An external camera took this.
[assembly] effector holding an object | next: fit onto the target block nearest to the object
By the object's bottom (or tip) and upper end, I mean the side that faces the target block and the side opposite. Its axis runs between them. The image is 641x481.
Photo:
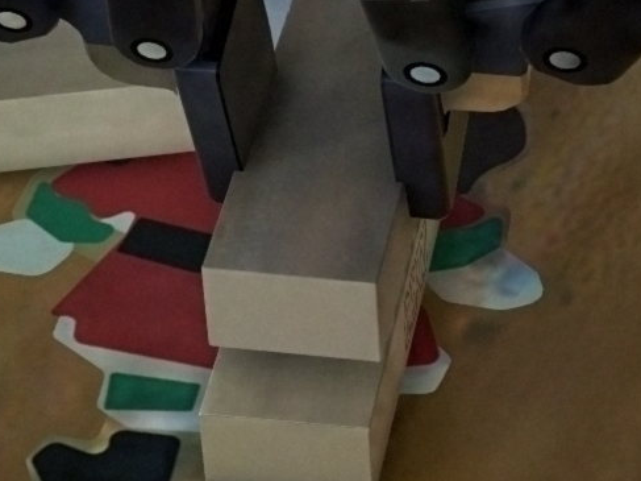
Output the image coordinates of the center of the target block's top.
(331, 247)

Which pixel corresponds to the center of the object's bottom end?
(345, 178)

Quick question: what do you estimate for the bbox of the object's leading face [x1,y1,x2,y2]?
[208, 16, 468, 363]

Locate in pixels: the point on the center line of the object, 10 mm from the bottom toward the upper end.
(342, 124)

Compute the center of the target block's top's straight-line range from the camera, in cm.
45.7 cm

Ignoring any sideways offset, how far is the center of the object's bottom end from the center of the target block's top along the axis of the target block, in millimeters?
11 mm

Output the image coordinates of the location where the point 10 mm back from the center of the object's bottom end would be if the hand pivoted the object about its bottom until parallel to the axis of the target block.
(342, 123)

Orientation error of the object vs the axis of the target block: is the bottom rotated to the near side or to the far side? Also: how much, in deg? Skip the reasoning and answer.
Far side, 1.0 deg

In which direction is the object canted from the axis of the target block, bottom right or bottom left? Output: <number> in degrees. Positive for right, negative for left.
0.0

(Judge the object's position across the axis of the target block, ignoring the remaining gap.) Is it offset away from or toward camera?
Away

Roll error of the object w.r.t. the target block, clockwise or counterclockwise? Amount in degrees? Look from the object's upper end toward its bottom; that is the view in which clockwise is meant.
Clockwise, 0.6 deg

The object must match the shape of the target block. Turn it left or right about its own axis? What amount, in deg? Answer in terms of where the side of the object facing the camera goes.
Right, 0.6 deg
